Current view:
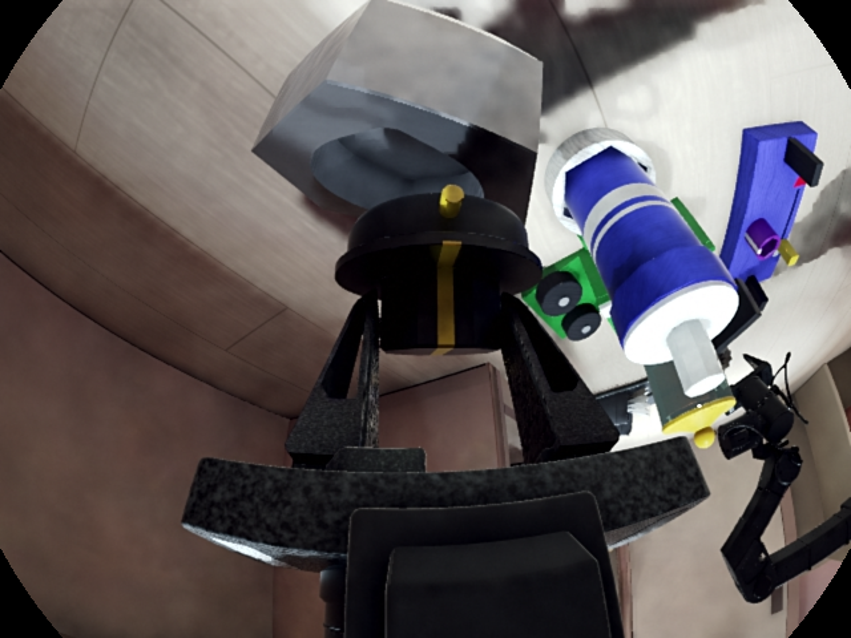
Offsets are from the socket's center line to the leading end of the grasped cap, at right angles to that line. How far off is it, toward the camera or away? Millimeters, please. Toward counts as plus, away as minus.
+13 mm
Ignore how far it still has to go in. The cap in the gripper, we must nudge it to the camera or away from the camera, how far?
Away from the camera, 13 mm.
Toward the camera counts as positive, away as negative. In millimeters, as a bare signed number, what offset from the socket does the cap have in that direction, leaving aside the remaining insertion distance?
13
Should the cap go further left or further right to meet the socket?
left
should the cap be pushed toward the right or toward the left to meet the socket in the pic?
toward the left
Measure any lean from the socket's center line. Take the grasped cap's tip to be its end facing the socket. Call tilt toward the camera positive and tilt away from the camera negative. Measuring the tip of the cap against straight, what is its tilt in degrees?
-7°
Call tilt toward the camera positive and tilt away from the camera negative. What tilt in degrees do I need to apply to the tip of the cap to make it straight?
+7°
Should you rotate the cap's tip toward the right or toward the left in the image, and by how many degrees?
Toward the right, 11°
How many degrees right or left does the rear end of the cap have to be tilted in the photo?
11° left.
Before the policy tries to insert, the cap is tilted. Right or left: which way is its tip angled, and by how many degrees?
Left, 11 degrees
